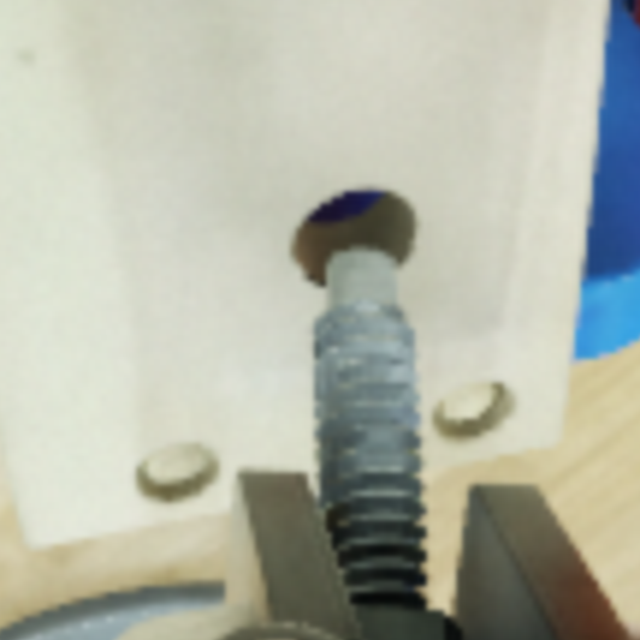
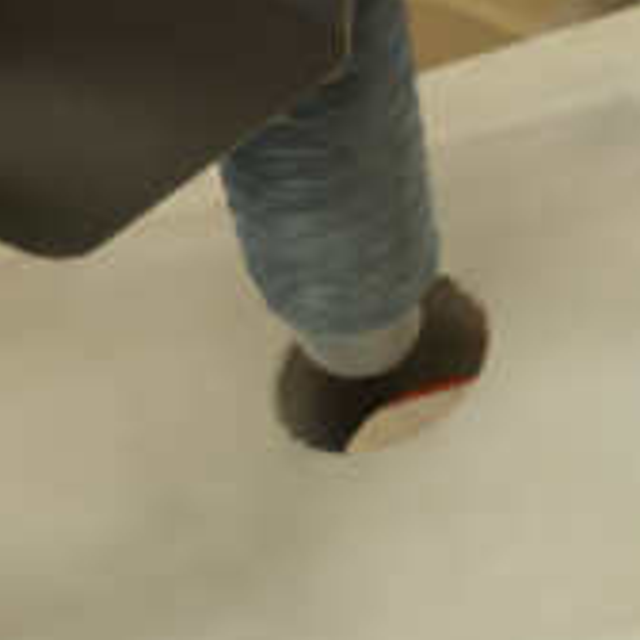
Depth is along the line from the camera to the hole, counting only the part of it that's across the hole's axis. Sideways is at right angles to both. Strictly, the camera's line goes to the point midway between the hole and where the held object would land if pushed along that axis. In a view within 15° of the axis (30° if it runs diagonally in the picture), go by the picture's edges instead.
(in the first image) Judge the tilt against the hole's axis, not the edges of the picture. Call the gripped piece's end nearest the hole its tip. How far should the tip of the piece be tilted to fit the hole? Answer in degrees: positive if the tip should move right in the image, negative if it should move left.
-15°
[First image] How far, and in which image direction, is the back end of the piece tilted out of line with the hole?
15° to the left
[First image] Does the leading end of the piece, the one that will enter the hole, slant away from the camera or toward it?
toward
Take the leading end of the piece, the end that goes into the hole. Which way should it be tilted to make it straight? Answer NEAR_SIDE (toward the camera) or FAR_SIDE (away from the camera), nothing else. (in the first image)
FAR_SIDE
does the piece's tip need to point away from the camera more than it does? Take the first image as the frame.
yes
